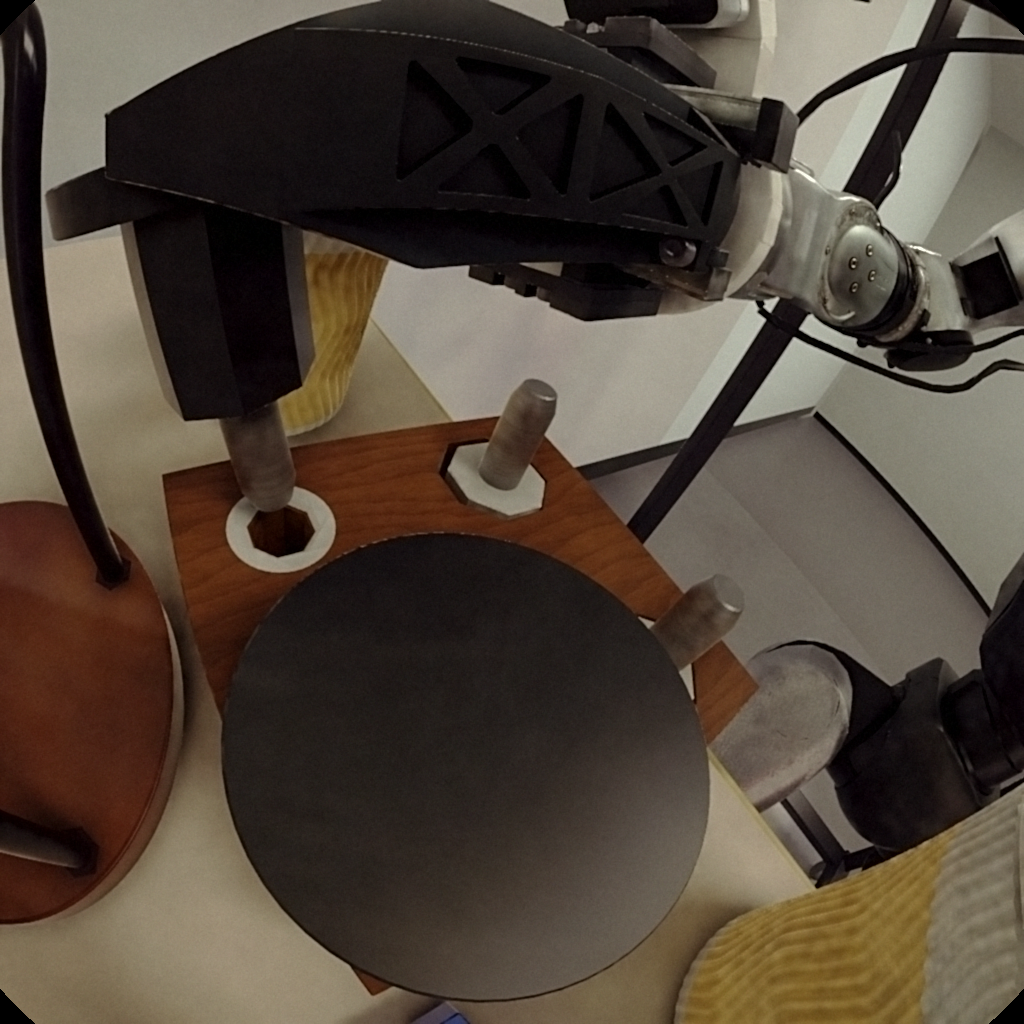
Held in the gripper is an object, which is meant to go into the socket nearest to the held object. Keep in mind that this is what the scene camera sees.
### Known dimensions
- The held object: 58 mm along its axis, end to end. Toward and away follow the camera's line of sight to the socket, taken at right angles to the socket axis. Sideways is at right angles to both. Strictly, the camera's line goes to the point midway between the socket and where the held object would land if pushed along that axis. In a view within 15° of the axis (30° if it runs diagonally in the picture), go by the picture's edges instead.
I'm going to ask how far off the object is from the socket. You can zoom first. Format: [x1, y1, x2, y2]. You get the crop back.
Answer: [110, 290, 450, 630]
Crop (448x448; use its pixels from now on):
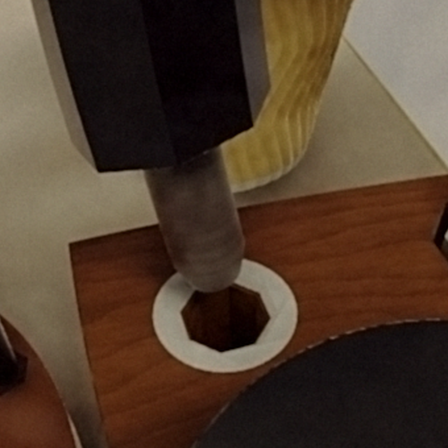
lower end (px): (215, 274)
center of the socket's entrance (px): (225, 310)
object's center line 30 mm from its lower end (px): (160, 67)
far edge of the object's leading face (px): (216, 254)
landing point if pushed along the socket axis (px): (216, 293)
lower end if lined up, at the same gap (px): (224, 291)
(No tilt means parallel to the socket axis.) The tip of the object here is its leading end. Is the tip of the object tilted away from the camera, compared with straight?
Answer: No
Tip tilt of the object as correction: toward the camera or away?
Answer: As correction, the tip should be tilted 5° away from the camera.
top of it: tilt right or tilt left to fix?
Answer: right
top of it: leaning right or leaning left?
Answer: left
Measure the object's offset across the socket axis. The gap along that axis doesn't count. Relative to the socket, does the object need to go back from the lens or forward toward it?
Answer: Forward toward the lens, 3.1 mm.
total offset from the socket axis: 3.3 mm
